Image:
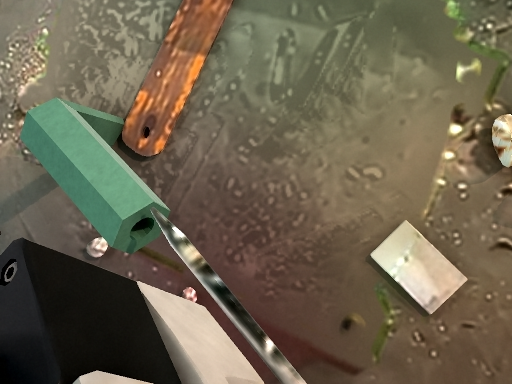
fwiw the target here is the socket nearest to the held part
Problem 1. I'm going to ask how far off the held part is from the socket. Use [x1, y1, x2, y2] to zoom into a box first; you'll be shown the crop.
[90, 150, 240, 300]
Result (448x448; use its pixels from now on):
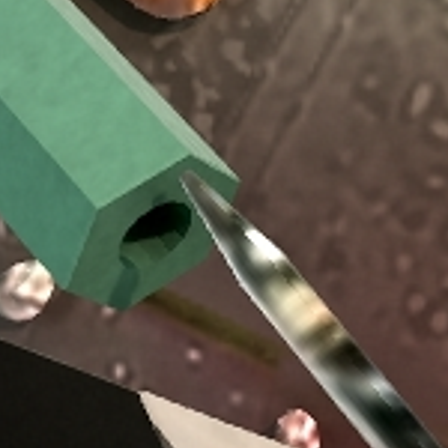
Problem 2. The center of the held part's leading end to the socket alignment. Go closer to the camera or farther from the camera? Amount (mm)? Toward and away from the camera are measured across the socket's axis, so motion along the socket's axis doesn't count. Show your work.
Leading end at (185, 174), socket at (155, 235)
Gap along the axis ≈ 2.3 mm
Pushed straight in, it lands at (172, 161)
Its miss has a component of 44.1 px closer to the camera
Scale that way ≈ 5.06 px/mm
Offset = 44.1 / 5.06 = 8.7 mm
Answer: Farther, 8.7 mm
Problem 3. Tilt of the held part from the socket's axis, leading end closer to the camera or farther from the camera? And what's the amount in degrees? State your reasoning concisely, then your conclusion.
If it were straight, the held part would be seen about 57° from end-on
It's seen about 64° from end-on
Its rear end leans 64 - 57 = 7° farther from the camera, so its leading end points closer to the camera
Answer: Closer, 7 degrees
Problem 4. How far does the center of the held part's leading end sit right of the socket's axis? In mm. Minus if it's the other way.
+6.6
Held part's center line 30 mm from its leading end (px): (357, 387)
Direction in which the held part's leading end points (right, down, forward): [-0.63, -0.69, 0.36]
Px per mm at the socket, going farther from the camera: 4.9
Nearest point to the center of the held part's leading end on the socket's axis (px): (167, 248)
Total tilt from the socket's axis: 7 degrees
